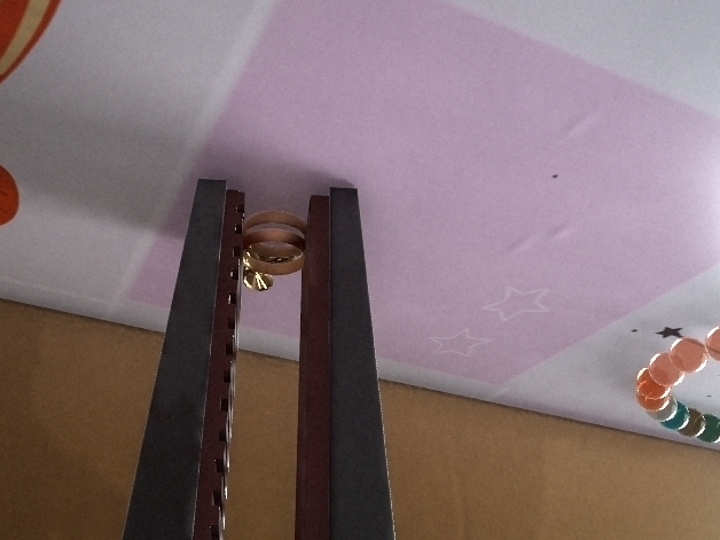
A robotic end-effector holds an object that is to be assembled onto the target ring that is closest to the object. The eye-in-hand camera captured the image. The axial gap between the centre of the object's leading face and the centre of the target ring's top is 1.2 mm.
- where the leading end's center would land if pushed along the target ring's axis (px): [272, 241]
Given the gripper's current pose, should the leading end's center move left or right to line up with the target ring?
right
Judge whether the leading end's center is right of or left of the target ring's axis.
left
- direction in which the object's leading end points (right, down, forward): [0.01, -0.84, 0.54]
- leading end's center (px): [272, 247]
